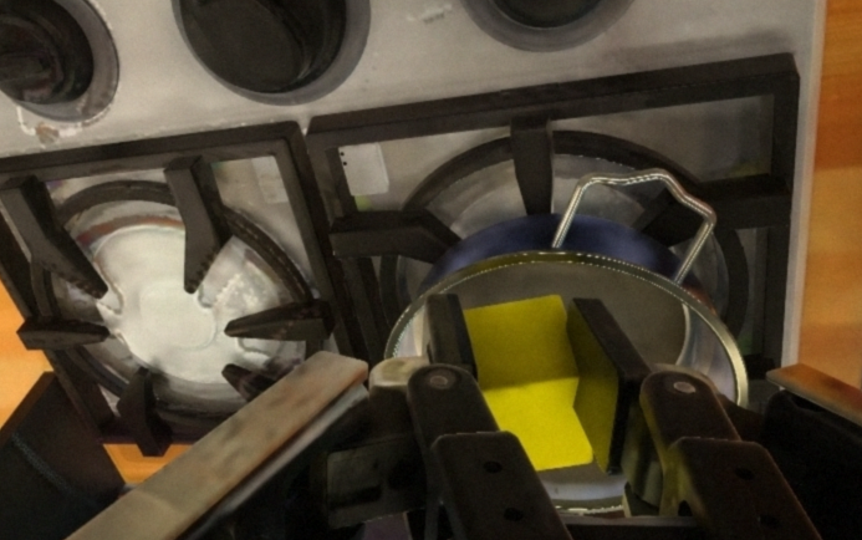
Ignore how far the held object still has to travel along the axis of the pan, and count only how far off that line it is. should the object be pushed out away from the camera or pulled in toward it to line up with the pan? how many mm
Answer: pushed out away from the camera, 26.0 mm
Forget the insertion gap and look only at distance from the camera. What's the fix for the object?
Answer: Move it away from the camera.
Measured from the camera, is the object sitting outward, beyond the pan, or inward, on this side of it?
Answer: Inward
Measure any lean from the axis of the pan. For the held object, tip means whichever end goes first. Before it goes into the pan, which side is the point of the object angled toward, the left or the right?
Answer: It's angled toward the left.
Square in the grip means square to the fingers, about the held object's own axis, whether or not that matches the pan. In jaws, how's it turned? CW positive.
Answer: -14°
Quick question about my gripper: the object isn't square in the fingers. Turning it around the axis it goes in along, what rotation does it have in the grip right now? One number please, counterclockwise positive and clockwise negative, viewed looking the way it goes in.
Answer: 14°
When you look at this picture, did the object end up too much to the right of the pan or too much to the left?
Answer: left
